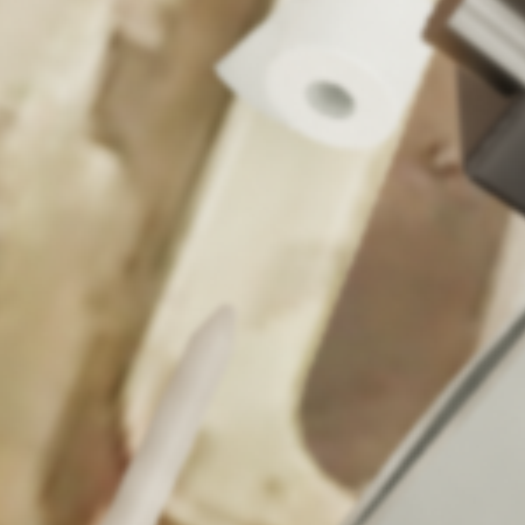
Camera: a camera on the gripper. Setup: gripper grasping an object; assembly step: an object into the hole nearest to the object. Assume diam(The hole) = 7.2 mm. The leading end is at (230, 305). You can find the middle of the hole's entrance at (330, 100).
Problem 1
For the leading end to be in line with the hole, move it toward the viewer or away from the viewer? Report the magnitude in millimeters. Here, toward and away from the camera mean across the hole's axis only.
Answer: away, 3 mm

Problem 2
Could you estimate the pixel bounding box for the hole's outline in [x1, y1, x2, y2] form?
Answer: [304, 80, 355, 119]

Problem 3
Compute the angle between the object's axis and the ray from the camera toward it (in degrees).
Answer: 60.5°

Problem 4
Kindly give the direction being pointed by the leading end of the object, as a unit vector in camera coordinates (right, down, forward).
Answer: [0.38, -0.76, 0.53]

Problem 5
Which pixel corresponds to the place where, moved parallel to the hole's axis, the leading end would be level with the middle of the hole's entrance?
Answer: (338, 85)
